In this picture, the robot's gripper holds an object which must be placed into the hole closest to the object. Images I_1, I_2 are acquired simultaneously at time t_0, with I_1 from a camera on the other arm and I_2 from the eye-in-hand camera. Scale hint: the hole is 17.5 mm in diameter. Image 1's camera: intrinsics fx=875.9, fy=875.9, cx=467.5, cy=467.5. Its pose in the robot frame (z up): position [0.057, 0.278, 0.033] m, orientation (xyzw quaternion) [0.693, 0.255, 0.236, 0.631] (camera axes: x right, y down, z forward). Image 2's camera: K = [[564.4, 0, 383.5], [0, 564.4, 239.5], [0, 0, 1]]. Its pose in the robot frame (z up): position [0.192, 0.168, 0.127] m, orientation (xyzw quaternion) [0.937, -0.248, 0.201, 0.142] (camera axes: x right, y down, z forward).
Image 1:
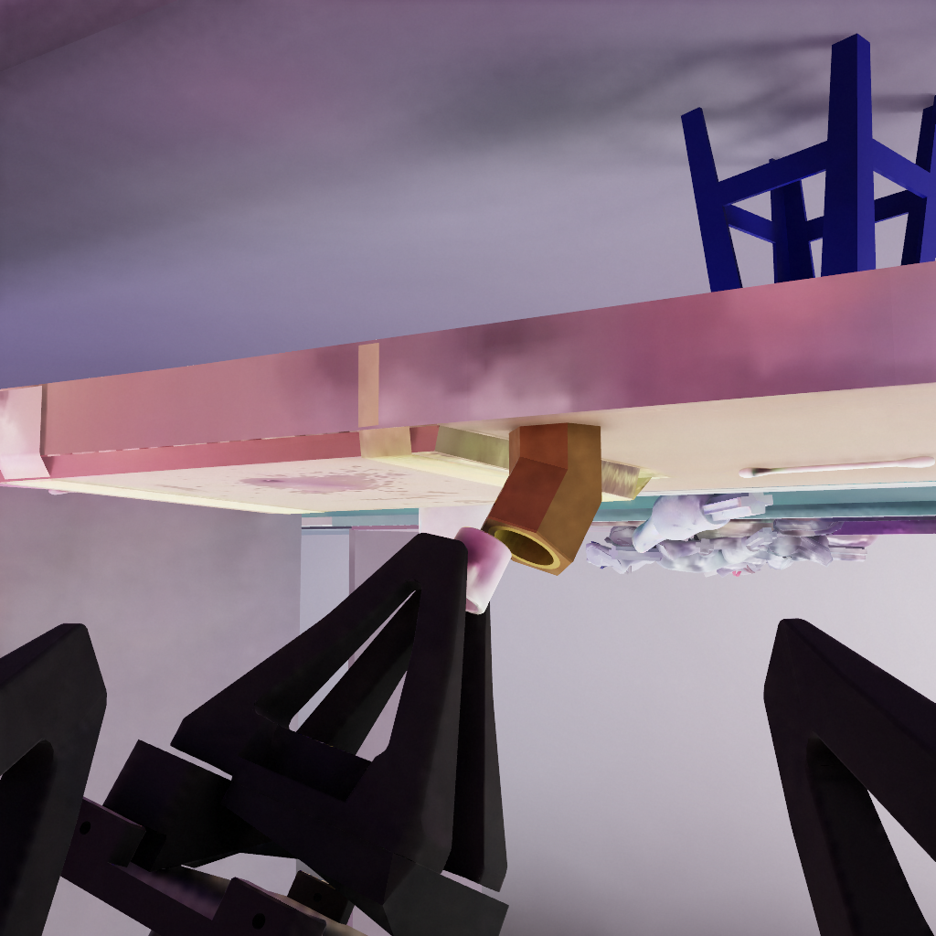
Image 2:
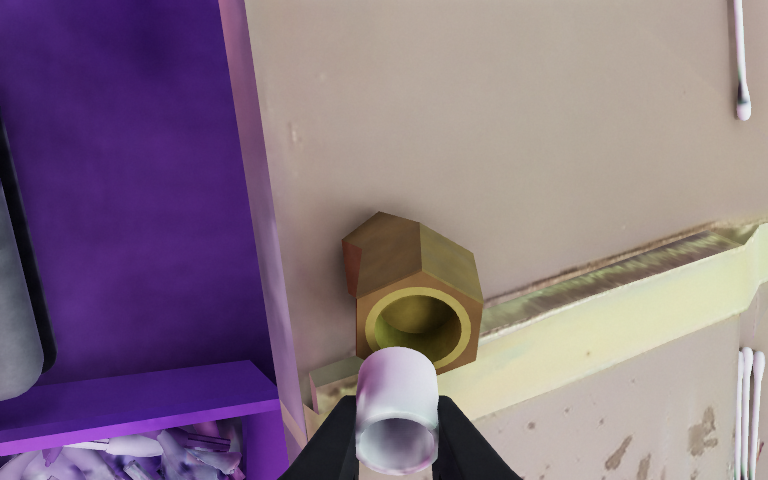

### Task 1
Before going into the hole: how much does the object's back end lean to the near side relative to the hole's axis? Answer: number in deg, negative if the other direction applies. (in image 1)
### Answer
-1

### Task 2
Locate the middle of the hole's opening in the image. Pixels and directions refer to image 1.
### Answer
[523, 547]

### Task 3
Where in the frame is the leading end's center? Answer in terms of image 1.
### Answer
[485, 542]

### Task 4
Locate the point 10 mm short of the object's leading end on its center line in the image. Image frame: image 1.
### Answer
[468, 573]

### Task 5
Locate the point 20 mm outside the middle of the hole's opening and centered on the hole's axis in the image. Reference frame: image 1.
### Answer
[491, 612]

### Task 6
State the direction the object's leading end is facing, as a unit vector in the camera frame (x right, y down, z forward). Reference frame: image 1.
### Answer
[0.46, -0.81, 0.37]

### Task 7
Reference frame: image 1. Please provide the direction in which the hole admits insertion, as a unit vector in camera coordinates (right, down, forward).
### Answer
[0.45, -0.81, 0.38]

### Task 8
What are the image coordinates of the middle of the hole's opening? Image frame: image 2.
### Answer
[417, 331]

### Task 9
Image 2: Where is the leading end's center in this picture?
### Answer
[397, 375]

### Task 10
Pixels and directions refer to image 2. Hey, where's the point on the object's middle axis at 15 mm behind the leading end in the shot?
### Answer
[396, 434]

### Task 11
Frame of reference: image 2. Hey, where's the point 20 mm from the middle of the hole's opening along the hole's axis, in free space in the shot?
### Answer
[420, 403]

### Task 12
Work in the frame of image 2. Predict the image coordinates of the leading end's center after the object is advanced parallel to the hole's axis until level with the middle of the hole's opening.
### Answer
[397, 365]

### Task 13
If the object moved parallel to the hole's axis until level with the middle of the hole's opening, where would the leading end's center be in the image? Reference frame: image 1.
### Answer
[491, 532]
